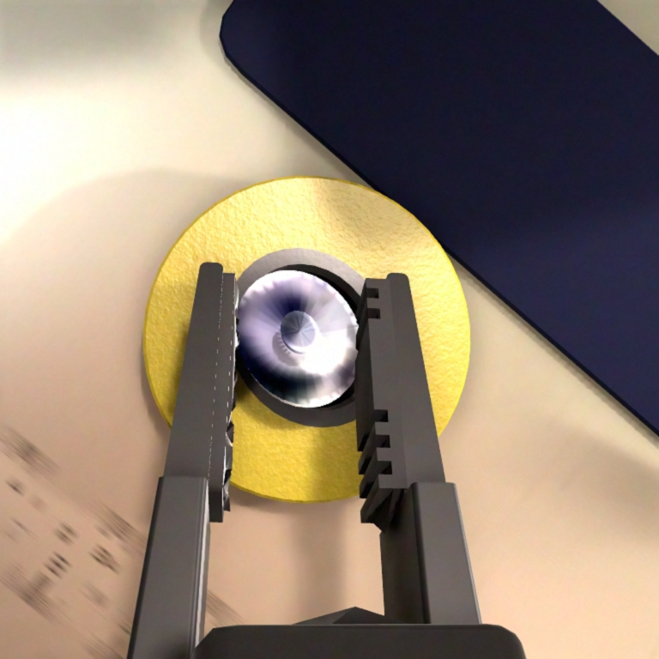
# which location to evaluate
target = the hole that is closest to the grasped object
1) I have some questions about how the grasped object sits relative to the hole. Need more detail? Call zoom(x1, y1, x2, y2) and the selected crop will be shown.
zoom(110, 180, 450, 520)
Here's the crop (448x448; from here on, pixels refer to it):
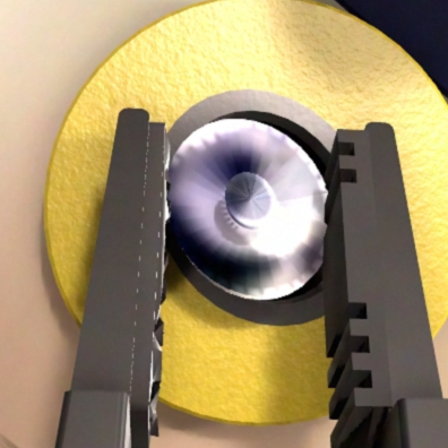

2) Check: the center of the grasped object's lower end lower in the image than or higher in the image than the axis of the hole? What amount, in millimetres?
2 mm lower

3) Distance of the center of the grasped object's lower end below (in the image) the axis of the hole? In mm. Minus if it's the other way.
2

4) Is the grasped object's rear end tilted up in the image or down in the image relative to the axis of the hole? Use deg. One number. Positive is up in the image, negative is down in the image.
1

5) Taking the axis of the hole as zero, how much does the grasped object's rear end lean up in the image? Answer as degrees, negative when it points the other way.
1
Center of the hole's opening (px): (264, 207)
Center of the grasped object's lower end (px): (249, 216)
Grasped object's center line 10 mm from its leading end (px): (253, 211)
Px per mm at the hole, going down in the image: 6.7
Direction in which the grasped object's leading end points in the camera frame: [-0.10, 0.08, 0.99]
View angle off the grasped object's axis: 5 degrees

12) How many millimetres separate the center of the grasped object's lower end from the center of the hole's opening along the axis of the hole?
Can't tell exactly from nearly end-on: probably 5 to 20 mm. A look from the side would help.
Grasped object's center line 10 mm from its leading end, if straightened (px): (253, 213)
